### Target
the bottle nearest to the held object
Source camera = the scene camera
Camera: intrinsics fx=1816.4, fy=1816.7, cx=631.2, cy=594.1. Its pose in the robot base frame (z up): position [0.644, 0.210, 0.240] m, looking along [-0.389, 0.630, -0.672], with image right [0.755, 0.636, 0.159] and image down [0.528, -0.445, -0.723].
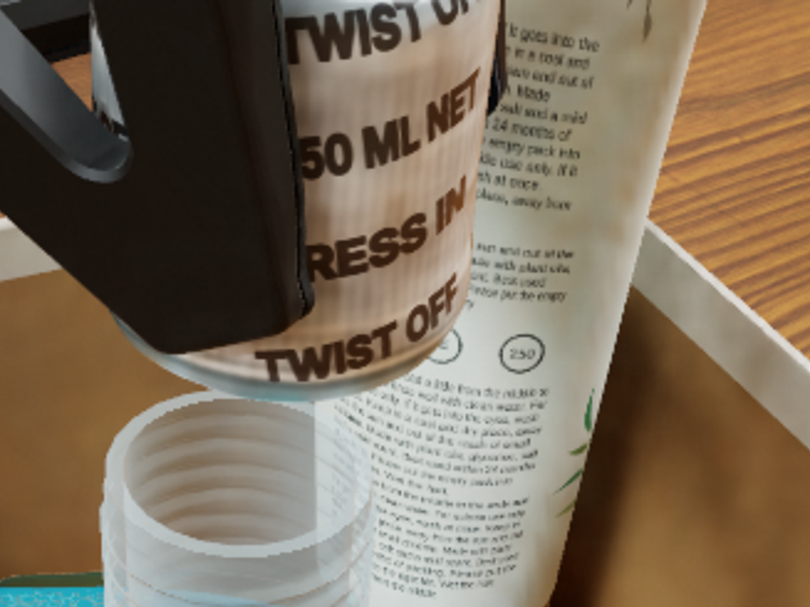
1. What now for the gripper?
Move the held object 3.2 mm left and 10.1 mm toward the camera. Then slide it straight on.
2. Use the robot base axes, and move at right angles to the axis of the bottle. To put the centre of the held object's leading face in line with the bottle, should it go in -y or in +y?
-y
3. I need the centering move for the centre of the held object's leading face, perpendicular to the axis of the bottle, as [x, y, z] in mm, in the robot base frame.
[5.3, -9.2, 0.0]
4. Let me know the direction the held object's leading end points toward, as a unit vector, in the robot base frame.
[-0.02, -0.01, -1.00]
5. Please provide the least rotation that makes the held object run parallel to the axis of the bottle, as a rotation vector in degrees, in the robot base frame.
[0, -1, 0]
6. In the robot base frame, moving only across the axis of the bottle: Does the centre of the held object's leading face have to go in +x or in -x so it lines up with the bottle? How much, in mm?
5.3 mm +x
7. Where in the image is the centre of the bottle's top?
(240, 468)
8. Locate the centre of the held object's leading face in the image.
(281, 300)
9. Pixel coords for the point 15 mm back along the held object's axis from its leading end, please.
(290, 154)
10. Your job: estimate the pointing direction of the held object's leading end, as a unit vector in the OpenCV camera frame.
[-0.18, 0.71, 0.68]
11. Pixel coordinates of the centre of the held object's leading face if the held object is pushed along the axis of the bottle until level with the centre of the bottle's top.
(278, 401)
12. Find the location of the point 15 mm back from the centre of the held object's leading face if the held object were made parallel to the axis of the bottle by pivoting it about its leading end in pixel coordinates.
(286, 153)
